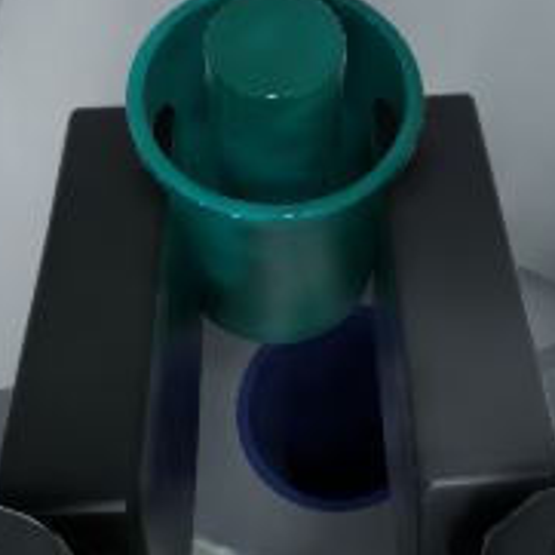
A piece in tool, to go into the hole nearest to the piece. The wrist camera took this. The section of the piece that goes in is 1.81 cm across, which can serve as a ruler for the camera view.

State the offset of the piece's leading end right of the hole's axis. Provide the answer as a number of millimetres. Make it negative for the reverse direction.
0.3
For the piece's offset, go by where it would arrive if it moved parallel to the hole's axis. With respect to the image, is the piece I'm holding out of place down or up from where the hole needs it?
up
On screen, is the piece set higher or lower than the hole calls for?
higher
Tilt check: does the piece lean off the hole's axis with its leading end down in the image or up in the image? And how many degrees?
6.1° down
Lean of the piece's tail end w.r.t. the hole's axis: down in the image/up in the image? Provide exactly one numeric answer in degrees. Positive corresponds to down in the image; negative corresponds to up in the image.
-6.1
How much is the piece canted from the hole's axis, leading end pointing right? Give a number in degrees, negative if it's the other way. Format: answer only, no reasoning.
-12.8
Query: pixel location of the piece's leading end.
(276, 259)
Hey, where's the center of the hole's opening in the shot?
(340, 404)
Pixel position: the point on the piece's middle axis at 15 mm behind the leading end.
(276, 156)
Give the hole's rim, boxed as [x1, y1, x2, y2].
[248, 314, 435, 499]
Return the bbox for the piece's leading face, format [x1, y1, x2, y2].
[179, 177, 373, 347]
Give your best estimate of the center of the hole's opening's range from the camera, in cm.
13.1 cm
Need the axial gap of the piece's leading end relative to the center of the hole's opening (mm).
29.1
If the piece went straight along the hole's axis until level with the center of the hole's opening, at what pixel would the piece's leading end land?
(343, 368)
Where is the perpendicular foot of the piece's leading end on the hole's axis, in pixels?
(272, 303)
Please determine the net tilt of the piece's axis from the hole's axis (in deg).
14.2
